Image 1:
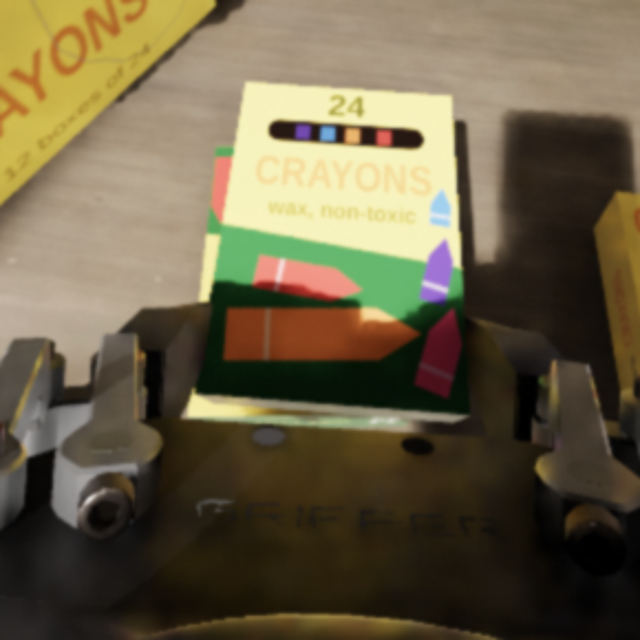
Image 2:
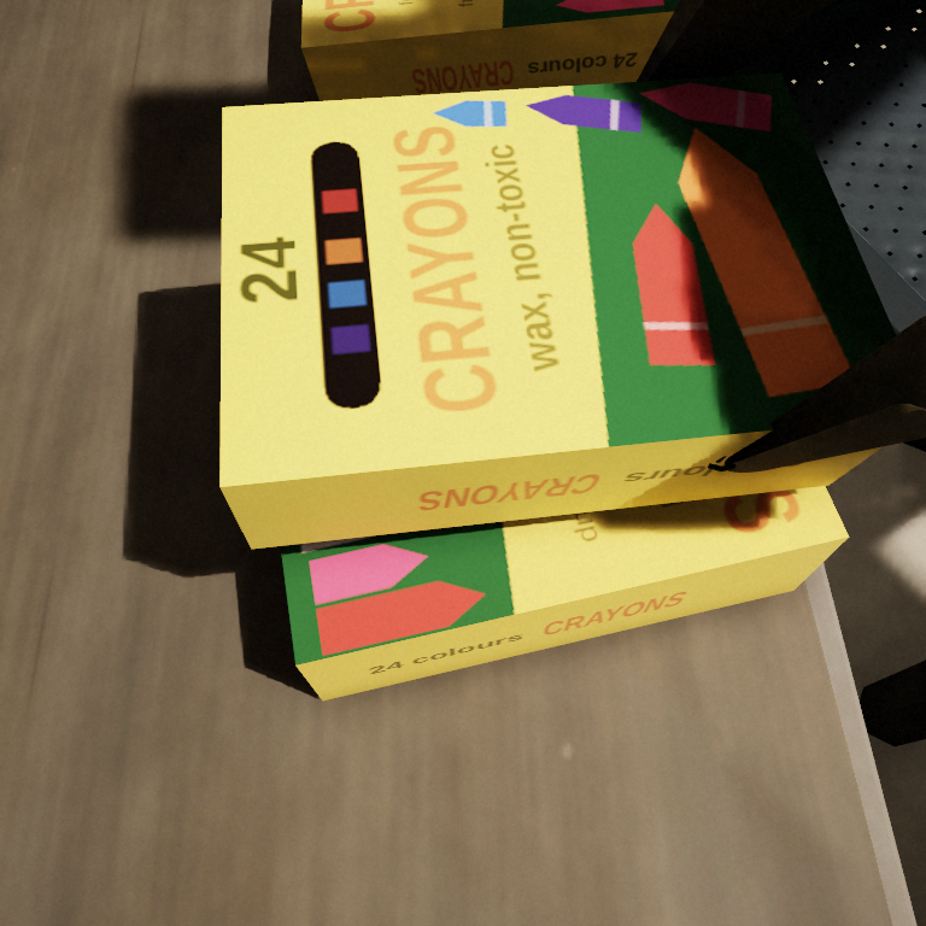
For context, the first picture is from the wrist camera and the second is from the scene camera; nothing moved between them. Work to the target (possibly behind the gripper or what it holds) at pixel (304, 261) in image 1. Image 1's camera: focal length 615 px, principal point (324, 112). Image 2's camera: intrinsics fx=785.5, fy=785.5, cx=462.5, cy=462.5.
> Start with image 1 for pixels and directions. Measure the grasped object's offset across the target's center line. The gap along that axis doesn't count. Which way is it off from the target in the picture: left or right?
Right

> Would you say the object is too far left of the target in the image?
No

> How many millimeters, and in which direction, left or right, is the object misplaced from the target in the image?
11.8 mm, right

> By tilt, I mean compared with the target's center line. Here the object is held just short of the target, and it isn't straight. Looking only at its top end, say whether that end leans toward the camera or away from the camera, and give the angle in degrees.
Toward the camera, 5°

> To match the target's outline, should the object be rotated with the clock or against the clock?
against

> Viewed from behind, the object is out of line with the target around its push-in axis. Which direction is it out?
Clockwise

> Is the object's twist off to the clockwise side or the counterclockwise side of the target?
clockwise
